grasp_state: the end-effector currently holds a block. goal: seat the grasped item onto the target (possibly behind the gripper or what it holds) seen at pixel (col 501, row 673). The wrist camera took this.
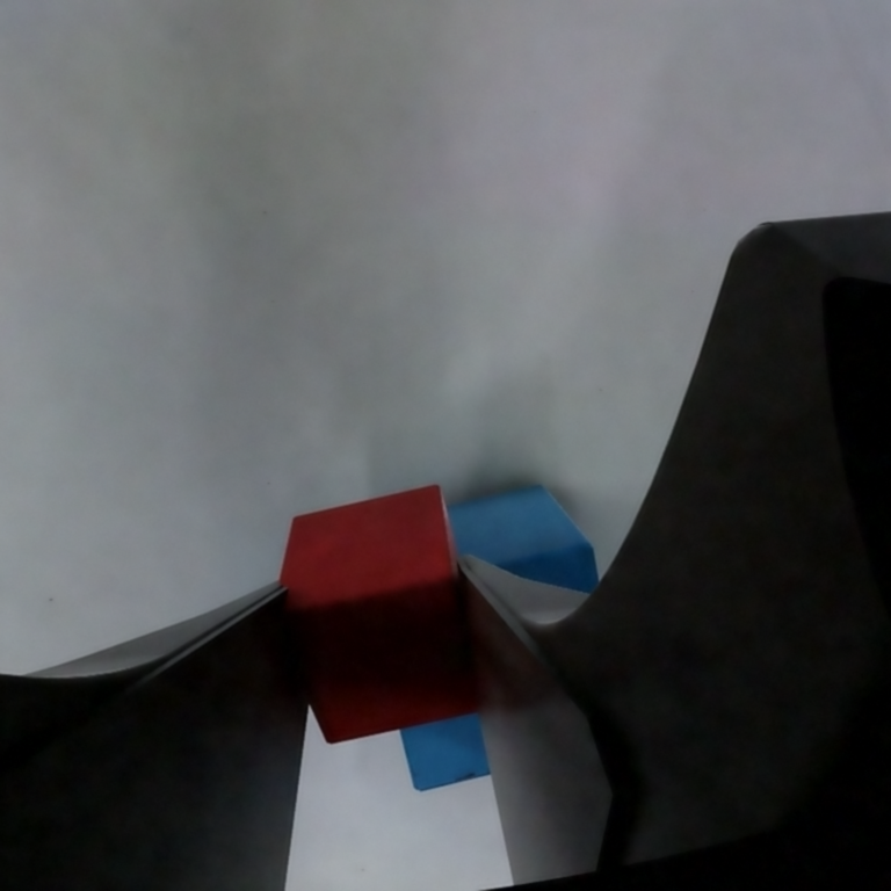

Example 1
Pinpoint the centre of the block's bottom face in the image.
[385, 561]
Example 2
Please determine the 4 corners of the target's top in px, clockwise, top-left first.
[363, 595], [594, 542], [628, 744], [414, 796]
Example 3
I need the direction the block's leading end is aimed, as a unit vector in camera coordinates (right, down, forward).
[-0.07, -0.45, 0.89]
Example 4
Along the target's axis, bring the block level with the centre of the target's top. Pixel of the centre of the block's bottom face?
[385, 548]
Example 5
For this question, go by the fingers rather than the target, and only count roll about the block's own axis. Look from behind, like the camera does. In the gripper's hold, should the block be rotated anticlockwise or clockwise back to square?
It should be rotated clockwise by 9 degrees.
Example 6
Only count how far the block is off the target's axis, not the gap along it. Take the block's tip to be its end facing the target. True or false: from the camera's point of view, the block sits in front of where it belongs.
True
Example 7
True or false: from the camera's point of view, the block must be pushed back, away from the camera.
True
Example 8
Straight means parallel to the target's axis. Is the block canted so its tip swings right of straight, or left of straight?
Right
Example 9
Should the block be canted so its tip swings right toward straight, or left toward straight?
Left
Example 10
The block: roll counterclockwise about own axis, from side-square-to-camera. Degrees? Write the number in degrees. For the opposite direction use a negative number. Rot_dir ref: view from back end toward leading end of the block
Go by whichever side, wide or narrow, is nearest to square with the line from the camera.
15
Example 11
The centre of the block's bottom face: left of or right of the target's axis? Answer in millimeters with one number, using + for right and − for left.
-19.5
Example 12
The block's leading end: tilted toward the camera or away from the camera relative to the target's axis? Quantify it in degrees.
Toward, 15°
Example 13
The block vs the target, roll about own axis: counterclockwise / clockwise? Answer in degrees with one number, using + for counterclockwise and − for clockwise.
2
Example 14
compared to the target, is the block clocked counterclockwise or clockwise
counterclockwise
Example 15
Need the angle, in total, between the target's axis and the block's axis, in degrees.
15°
